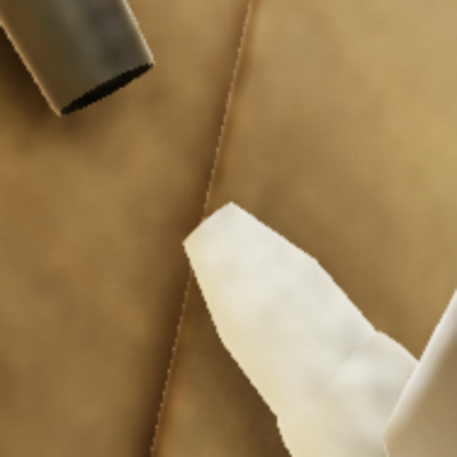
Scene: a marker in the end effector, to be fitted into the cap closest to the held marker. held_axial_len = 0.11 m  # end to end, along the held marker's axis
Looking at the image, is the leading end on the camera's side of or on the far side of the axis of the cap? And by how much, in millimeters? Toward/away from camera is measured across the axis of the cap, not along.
Unclear from this view: probably between 5.0 mm to the camera's side and 7.0 mm to the far side. A closer look or another angle would help.
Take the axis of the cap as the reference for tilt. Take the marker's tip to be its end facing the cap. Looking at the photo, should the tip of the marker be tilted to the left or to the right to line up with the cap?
To the right.
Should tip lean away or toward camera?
toward
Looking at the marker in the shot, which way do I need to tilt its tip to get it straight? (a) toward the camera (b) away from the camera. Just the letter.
a
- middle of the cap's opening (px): [105, 87]
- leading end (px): [208, 224]
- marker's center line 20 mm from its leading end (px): [337, 387]
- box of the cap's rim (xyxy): [58, 61, 152, 113]
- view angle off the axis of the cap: 84 degrees
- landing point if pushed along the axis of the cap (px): [126, 75]
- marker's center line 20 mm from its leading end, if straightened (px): [307, 401]
